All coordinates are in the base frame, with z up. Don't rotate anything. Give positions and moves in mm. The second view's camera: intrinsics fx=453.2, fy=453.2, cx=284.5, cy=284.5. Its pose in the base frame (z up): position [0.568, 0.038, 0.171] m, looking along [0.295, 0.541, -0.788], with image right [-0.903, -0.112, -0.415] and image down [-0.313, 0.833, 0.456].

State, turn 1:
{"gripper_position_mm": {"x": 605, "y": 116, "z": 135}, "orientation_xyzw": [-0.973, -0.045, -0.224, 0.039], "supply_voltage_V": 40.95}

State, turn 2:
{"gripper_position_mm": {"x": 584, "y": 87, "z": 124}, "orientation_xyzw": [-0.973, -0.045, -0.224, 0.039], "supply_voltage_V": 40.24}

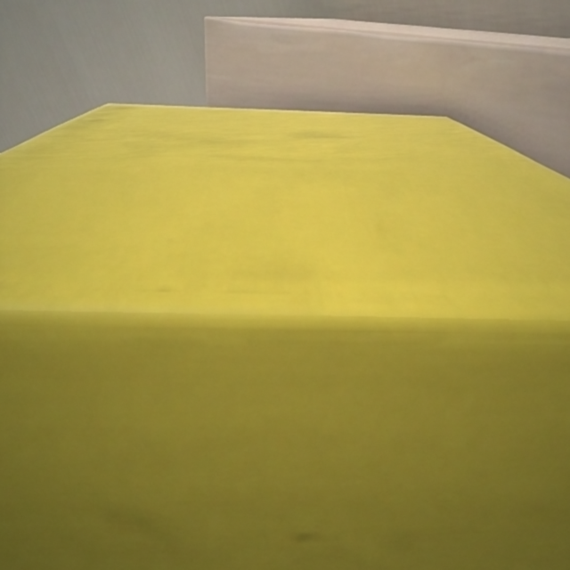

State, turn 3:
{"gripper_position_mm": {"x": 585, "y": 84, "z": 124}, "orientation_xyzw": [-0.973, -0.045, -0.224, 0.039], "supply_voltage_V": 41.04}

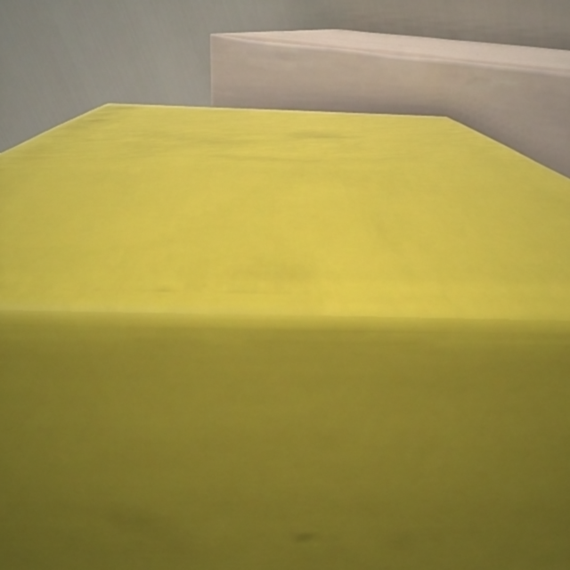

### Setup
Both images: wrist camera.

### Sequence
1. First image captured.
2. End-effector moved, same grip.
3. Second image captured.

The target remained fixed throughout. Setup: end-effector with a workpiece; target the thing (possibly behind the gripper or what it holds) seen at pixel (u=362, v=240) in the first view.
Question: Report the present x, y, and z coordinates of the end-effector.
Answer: {"x": 585, "y": 84, "z": 124}
